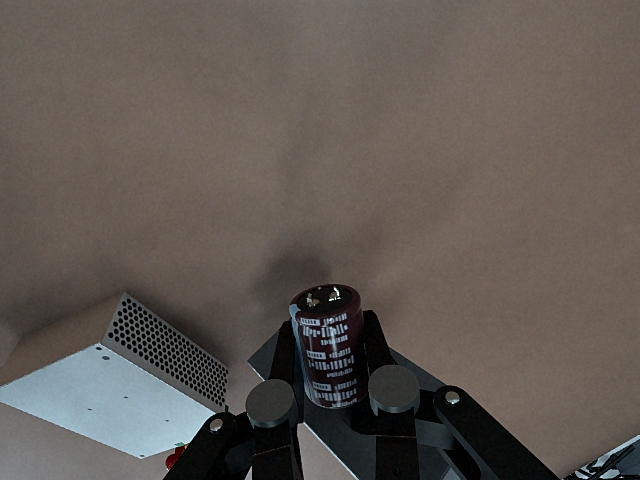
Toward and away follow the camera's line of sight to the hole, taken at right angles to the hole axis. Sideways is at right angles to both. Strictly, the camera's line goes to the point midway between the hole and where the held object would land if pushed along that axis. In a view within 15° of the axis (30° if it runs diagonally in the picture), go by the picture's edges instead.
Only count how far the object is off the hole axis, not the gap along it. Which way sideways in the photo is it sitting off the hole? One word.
left

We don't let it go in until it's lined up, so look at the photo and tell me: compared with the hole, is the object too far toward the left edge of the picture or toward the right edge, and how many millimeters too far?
Toward the left edge, 11.1 mm

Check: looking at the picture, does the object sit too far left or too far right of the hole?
Too far left

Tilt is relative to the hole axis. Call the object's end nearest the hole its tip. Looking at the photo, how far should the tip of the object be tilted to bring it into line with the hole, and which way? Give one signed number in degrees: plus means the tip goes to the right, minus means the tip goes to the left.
17°

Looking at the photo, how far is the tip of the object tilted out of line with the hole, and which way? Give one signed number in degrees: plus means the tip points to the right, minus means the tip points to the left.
-17°

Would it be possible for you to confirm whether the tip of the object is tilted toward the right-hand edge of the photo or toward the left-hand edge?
It is tilted toward the left-hand edge.

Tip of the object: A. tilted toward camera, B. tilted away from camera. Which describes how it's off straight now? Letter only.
A
